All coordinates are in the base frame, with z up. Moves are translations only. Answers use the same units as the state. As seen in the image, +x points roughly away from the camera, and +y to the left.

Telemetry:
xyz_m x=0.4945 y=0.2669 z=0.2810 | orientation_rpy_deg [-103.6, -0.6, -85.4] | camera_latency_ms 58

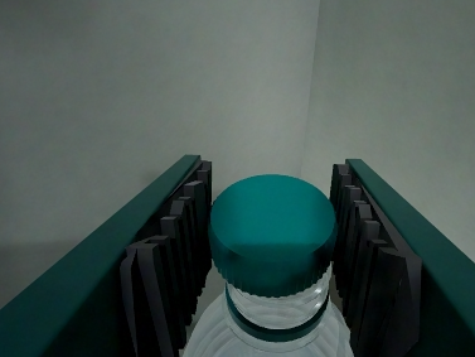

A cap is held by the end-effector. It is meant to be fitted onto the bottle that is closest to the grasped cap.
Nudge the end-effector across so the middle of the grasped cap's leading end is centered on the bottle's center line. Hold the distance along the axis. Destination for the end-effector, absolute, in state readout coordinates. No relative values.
x=0.4918 y=0.2647 z=0.2810
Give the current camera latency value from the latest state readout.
58 ms
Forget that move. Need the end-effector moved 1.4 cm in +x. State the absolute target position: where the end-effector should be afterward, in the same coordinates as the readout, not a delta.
x=0.5085 y=0.2669 z=0.2810
